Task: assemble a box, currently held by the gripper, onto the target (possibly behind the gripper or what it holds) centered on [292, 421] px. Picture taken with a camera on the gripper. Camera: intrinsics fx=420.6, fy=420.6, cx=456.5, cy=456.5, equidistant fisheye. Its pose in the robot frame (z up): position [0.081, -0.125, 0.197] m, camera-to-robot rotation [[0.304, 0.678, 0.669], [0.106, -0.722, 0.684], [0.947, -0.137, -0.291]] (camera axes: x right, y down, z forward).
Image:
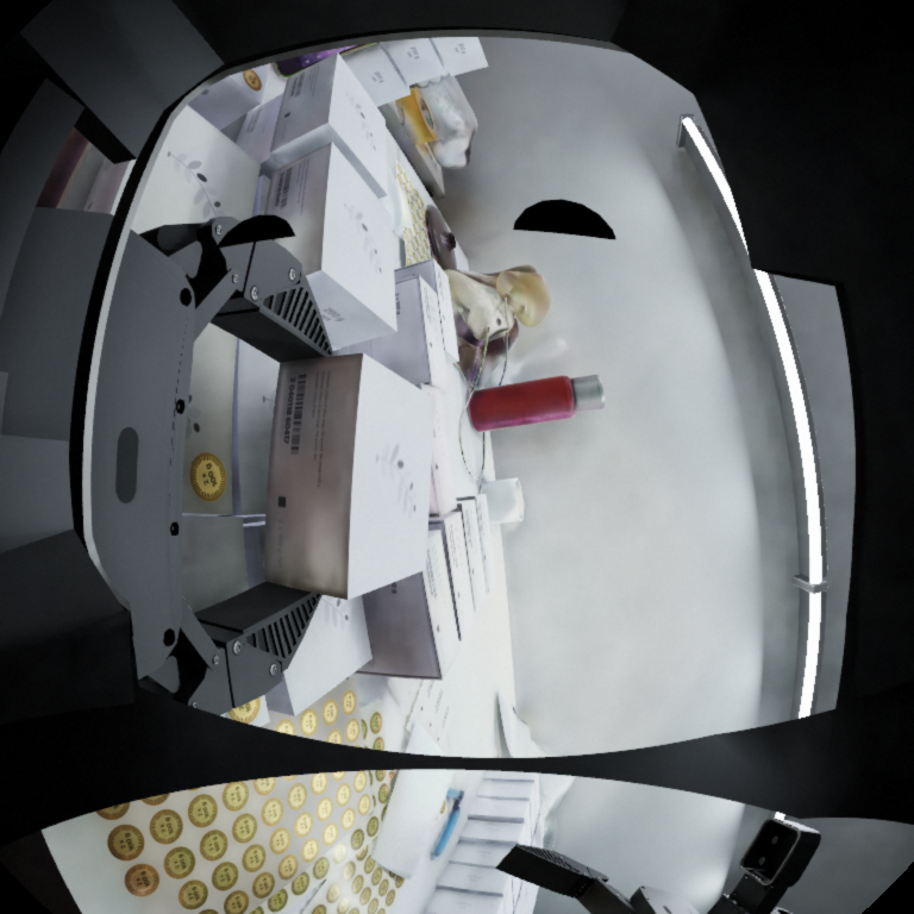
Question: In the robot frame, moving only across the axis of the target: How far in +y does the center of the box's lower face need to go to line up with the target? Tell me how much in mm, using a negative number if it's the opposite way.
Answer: +23.0

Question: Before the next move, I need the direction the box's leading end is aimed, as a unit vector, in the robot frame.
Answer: [-0.10, 0.12, -0.99]

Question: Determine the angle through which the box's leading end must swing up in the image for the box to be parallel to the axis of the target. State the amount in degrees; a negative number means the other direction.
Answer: -9.0

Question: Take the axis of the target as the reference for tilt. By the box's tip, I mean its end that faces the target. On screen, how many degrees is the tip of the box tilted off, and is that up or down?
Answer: 9.0°, up

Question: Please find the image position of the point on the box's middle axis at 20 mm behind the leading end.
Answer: [353, 478]

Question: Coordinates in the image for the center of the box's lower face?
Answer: [322, 476]

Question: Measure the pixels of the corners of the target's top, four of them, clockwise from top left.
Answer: [240, 313], [332, 357], [341, 510], [241, 516]

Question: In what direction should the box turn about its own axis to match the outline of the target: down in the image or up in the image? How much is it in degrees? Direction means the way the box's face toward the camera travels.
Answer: 1.4° down

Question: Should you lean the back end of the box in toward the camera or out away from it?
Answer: away

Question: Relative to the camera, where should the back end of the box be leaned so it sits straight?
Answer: Away from the camera

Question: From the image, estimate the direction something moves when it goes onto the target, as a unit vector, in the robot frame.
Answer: [0.00, 0.00, -1.00]

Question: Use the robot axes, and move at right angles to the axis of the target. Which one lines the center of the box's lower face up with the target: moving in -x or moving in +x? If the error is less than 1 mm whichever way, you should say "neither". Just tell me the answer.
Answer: -x

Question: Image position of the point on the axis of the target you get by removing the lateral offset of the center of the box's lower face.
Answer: [314, 416]

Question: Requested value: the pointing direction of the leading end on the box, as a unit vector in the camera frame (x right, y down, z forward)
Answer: [-0.95, -0.02, 0.30]

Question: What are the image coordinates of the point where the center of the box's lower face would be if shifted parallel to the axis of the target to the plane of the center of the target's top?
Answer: [300, 479]

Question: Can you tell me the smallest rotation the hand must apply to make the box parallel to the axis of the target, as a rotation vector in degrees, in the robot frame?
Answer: [-7, -6, 0]
